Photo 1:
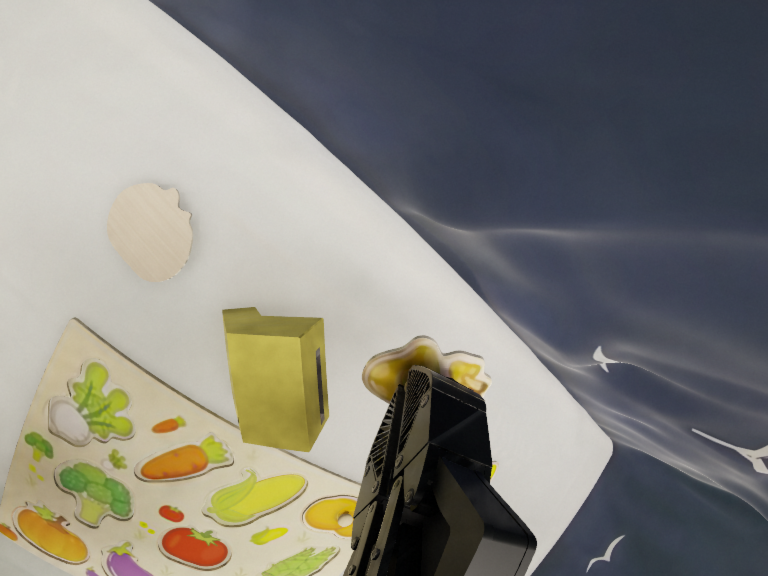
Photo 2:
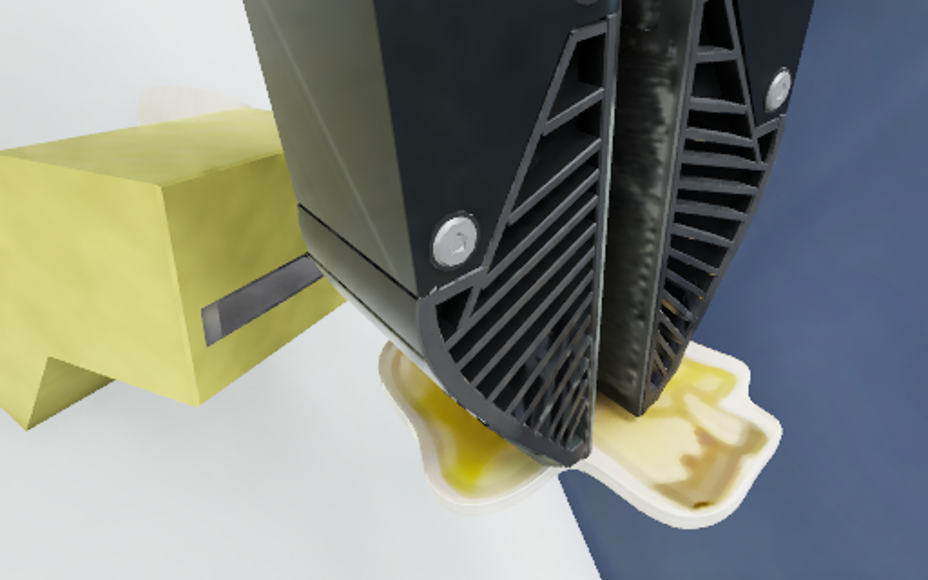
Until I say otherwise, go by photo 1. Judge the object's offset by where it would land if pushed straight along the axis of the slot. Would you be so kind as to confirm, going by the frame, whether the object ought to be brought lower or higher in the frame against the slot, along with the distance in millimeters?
Lower, 6.8 mm

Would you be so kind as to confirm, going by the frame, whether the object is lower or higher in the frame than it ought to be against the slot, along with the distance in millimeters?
Higher, 6.8 mm

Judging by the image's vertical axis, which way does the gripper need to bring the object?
Down

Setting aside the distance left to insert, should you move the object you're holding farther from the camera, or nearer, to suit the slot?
Nearer

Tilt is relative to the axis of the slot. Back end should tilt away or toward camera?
away

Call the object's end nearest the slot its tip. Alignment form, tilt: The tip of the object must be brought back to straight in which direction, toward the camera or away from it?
The tip must be brought back 2° toward the camera.

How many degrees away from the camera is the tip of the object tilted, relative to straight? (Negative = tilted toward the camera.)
2°
